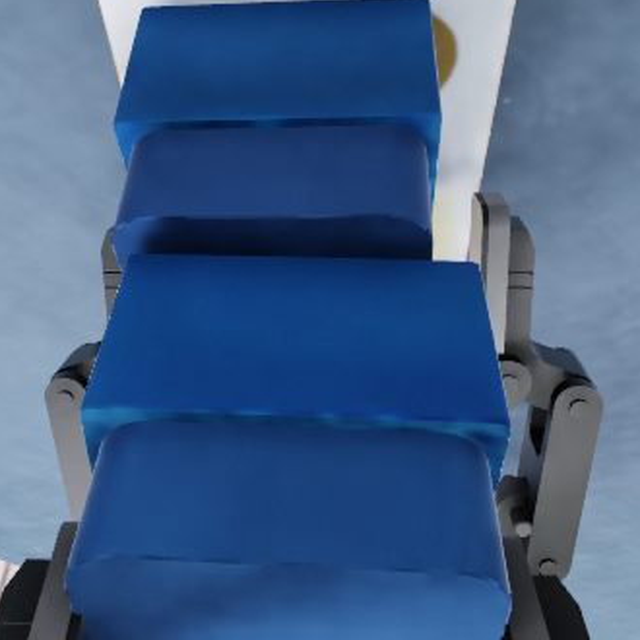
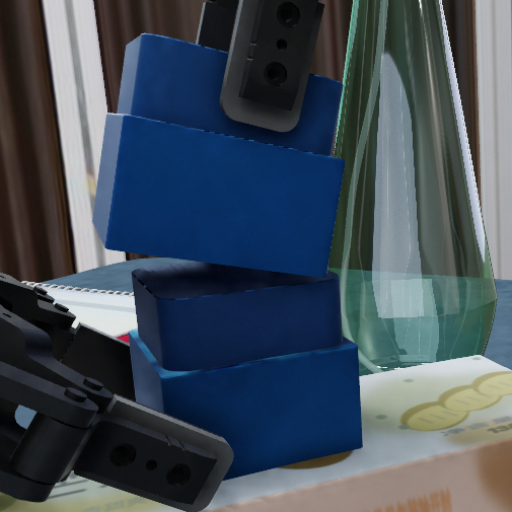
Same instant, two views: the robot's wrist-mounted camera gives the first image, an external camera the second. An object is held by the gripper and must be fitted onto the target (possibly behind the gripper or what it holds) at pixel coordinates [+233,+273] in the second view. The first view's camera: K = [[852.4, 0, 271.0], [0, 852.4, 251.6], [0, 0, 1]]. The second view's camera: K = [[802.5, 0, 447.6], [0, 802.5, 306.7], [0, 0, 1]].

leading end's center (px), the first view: (300, 381)
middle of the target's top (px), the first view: (278, 313)
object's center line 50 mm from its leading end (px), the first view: (289, 616)
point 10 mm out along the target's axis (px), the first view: (276, 355)
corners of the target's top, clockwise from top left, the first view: (98, 218), (438, 214), (421, 388), (161, 386)
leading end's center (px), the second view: (204, 248)
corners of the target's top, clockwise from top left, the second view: (126, 268), (288, 251), (348, 277), (159, 301)
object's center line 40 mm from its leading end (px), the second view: (223, 125)
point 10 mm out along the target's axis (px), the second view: (230, 243)
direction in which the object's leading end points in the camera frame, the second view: [-0.19, 0.97, 0.14]
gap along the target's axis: 10.0 mm
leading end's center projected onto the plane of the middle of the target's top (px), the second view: (207, 278)
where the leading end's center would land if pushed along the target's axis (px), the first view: (302, 339)

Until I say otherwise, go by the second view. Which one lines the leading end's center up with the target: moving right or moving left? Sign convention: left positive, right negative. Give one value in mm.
-8.5

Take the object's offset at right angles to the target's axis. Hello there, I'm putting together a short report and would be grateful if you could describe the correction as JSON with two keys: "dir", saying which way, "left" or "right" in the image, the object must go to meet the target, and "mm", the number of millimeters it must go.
{"dir": "right", "mm": 8.5}

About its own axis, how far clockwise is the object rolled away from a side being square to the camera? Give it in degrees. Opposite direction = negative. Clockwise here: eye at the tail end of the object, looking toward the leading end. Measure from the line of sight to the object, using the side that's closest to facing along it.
-11

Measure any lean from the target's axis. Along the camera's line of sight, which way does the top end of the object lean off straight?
Away from the camera

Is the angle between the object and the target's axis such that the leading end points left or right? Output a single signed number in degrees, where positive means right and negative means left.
-13

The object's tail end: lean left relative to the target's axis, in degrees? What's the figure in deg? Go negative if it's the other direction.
-13

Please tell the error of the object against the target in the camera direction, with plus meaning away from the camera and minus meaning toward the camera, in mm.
-6.3 mm

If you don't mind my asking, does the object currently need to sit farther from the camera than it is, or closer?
farther

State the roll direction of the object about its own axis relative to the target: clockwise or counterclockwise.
clockwise
